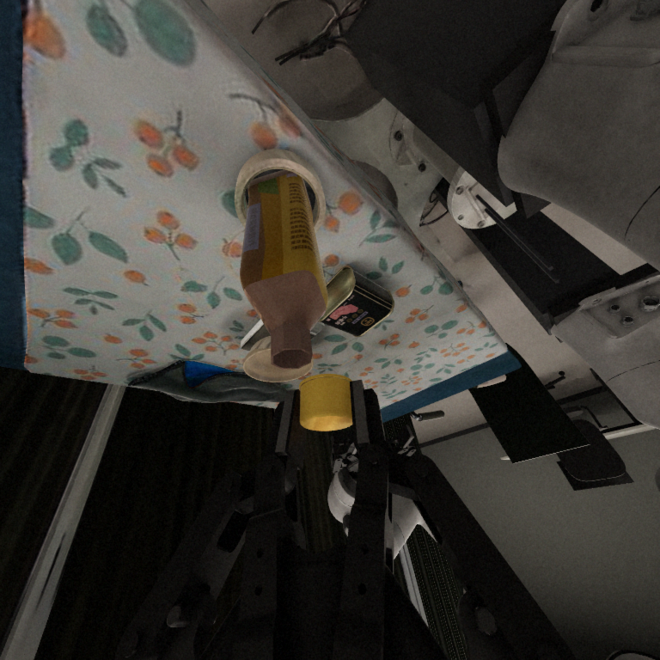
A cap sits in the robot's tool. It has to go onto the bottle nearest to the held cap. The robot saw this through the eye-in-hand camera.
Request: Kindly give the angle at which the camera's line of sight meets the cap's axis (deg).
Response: 66°

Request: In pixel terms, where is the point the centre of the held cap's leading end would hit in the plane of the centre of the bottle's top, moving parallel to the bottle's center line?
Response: (322, 359)

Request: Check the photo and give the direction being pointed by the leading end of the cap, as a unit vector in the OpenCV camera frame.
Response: [-0.04, -0.80, 0.60]

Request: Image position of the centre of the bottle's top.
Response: (291, 359)

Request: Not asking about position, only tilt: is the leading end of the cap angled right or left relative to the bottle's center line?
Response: right

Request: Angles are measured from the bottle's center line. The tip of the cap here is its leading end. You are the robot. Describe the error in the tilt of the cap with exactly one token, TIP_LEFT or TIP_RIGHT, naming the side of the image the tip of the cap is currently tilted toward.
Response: TIP_RIGHT

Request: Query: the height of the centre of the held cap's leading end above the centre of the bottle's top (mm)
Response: 18.3 mm

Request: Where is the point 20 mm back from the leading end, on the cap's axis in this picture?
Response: (327, 419)

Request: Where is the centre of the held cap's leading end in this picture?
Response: (326, 385)

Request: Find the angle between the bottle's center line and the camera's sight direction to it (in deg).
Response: 60°

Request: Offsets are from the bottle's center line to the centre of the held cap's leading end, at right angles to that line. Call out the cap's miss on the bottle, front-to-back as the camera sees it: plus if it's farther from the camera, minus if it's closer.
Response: +4.2 mm

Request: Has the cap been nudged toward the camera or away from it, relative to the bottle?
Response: Away from it
